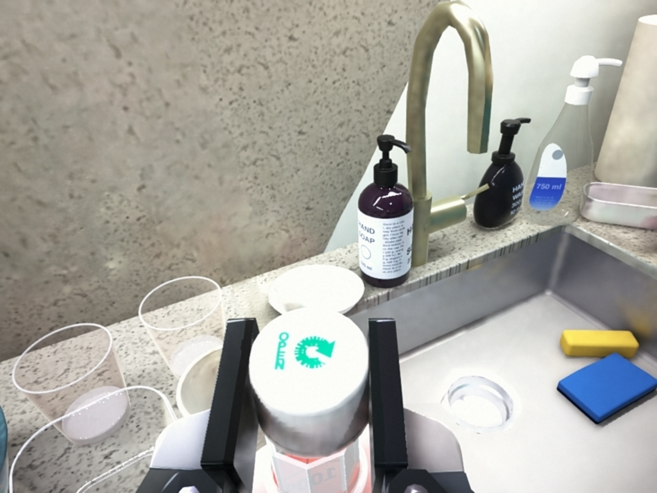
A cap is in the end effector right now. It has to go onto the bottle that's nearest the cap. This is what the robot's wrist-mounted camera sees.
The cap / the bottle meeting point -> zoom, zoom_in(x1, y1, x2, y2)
zoom_in(170, 273, 390, 493)
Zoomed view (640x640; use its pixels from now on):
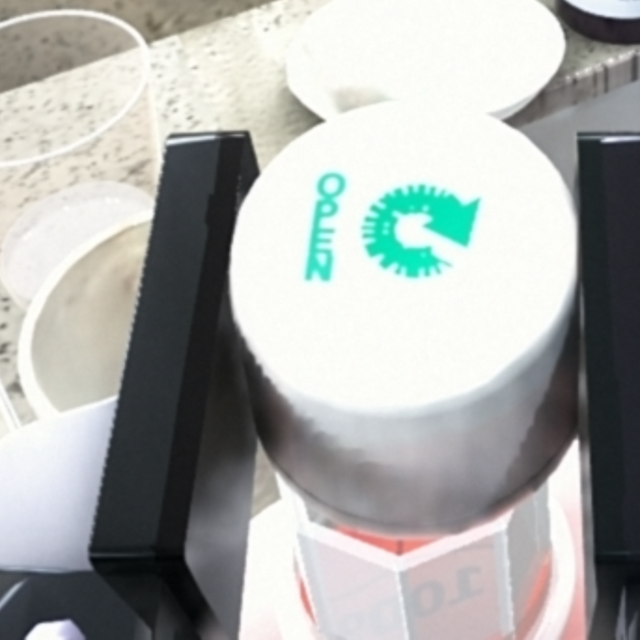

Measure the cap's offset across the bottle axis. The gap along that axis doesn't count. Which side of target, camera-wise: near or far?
Far.

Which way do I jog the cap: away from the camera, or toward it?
toward

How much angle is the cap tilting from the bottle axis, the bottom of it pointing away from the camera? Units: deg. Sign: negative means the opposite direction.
12

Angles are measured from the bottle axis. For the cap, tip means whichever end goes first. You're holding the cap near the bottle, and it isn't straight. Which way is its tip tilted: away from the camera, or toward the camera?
away

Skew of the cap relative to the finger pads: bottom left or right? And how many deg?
0°
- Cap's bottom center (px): (420, 366)
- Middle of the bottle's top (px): (407, 437)
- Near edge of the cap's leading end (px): (444, 542)
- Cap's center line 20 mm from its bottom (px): (407, 260)
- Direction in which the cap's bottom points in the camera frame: [0.03, 0.69, 0.72]
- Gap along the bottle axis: 8.3 mm
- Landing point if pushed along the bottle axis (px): (427, 418)
